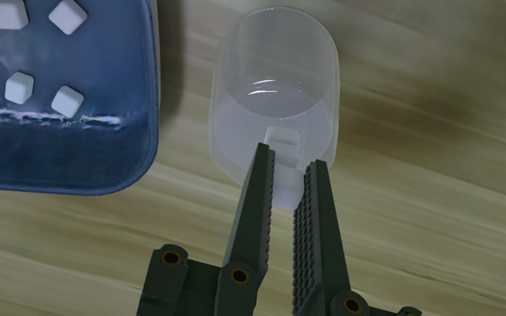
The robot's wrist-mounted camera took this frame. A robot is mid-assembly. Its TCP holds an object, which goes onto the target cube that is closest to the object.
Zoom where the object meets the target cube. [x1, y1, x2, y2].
[240, 120, 340, 220]
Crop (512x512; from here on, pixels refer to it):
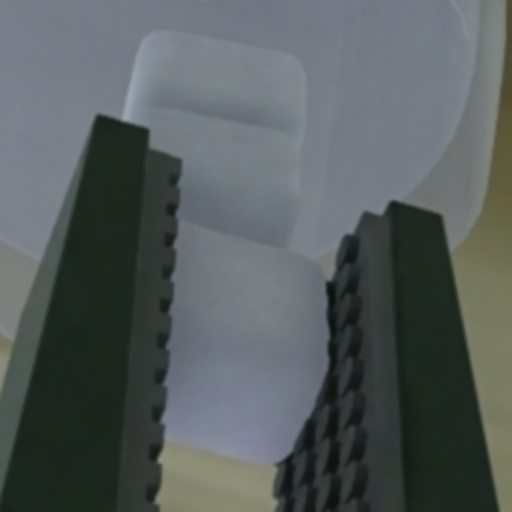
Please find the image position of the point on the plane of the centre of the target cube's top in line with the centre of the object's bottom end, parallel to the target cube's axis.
(222,264)
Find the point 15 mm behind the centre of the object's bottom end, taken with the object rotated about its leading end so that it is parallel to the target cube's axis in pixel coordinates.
(219,392)
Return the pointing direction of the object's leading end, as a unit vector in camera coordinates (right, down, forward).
[0.07, -0.57, 0.82]
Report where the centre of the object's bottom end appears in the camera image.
(221,282)
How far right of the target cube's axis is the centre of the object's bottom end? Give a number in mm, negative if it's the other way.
2.4
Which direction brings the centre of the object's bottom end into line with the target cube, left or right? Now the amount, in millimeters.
Left, 2.4 mm
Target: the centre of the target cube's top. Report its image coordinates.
(194,262)
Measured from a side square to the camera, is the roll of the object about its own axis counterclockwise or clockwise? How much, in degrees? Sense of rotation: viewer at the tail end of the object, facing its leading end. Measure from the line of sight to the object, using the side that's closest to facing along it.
Clockwise, 17°
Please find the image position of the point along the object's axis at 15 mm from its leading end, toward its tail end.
(217,393)
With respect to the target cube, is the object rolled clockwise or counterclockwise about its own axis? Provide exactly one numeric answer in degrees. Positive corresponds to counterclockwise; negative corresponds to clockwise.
-5
